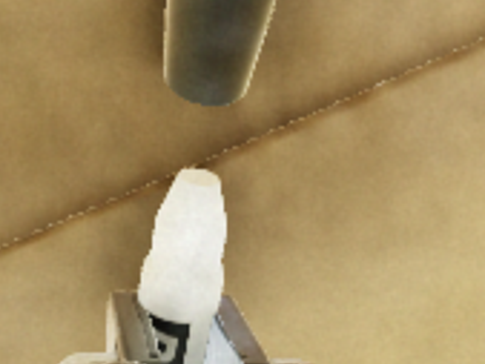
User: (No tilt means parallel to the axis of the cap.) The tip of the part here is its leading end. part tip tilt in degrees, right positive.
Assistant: -3
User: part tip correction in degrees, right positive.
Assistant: 3
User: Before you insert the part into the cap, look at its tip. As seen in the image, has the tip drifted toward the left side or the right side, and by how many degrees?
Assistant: The left side, 3 degrees
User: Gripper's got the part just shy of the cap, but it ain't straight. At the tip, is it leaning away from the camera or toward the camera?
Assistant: Away
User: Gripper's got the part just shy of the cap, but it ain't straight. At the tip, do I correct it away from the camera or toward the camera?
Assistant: Toward
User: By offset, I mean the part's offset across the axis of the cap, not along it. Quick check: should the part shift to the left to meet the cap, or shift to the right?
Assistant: It should shift to the left.
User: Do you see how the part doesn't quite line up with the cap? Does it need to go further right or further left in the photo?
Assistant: It needs to go further left.
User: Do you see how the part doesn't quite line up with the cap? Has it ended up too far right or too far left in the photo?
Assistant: It's ended up too far right.
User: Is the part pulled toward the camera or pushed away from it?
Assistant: pulled
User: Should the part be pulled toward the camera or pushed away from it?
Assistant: pushed
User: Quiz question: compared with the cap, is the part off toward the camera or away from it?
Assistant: Toward it
